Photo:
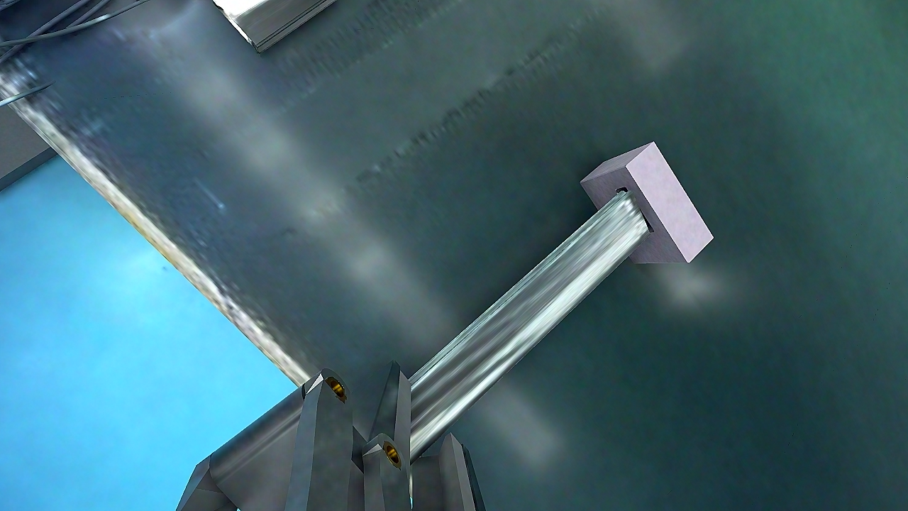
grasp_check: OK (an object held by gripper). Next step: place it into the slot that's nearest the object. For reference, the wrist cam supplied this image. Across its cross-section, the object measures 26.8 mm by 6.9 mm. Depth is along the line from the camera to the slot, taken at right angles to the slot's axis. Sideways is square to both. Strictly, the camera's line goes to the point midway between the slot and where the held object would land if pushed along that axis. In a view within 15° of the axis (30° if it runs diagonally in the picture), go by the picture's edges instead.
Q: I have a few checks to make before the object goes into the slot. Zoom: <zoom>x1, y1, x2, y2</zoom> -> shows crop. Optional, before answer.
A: <zoom>480, 60, 740, 320</zoom>
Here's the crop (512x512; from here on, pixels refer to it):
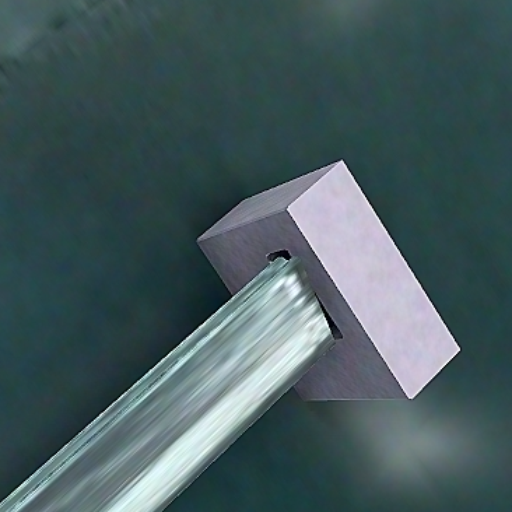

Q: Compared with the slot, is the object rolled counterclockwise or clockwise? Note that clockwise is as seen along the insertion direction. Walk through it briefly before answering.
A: Across its leading end, its midline runs from (287, 256) to (325, 344)
Matched to the slot, that would run from (278, 258) to (334, 344)
So it's rolled about 12° clockwise
=> Clockwise

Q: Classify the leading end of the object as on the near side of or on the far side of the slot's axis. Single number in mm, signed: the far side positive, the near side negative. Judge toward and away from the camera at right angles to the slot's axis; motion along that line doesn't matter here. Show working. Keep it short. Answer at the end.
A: Leading end at (306, 301), slot at (304, 296)
Gap along the axis ≈ 3.1 mm
Pushed straight in, it lands at (314, 294)
Its miss has a component of 8.6 px to the near side
Scale that way ≈ 2.58 px/mm
Offset = 8.6 / 2.58 = 3.3 mm
=> -3.3

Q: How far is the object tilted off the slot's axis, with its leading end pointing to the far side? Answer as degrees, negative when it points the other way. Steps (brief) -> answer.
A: Leading end at (306, 301)
50 mm back along its center line: (172, 425)
If it were straight, that would be at (170, 426)
The difference has a component of 1.5 px to the near side
At about 1.78 px/mm, that's 1.5 / 1.78 = 0.8 mm
Its rear end leans asin(0.8 / 50) = 1° that way, so its leading end points to the far side
=> 1

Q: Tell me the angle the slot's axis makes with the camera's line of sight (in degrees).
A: 53°
